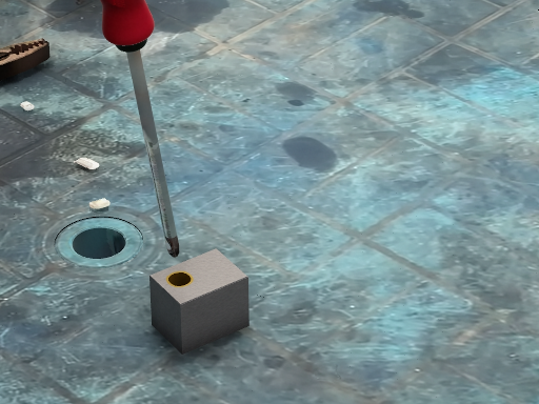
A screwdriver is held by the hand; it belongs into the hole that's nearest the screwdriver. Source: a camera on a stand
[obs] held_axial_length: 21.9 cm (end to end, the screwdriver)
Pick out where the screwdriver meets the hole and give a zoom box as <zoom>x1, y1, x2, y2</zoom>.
<zoom>120, 200, 230, 310</zoom>
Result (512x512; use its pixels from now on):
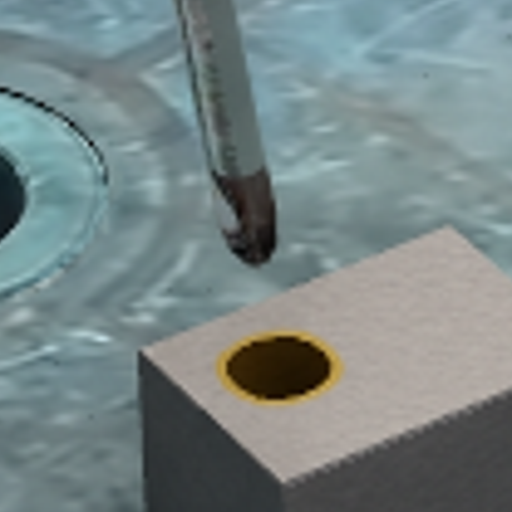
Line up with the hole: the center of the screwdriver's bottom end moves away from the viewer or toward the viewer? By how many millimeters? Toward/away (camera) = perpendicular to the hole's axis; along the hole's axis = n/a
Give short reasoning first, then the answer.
Lower end at (257, 264), hole at (279, 367)
Gap along the axis ≈ 14.9 mm
Pushed straight in, it lands at (261, 383)
Its miss has a component of 15.3 px toward the viewer
Scale that way ≈ 6.04 px/mm
Offset = 15.3 / 6.04 = 2.5 mm
So: Away, 2.5 mm
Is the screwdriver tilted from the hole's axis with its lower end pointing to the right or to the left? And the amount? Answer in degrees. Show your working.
Lower end at (257, 264)
20 mm back along its center line: (225, 109)
If it were straight, that would be at (250, 100)
The difference has a component of 25.9 px to the left
At about 10.32 px/mm, that's 25.9 / 10.32 = 2.5 mm
Its top leans asin(2.5 / 20) = 7° that way, so its lower end points to the right
So: Right, 7°
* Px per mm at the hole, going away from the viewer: 6.0
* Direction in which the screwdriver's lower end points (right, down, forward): [0.13, 0.77, 0.62]
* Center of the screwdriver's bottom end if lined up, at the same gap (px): (274, 248)
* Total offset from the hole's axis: 3.1 mm
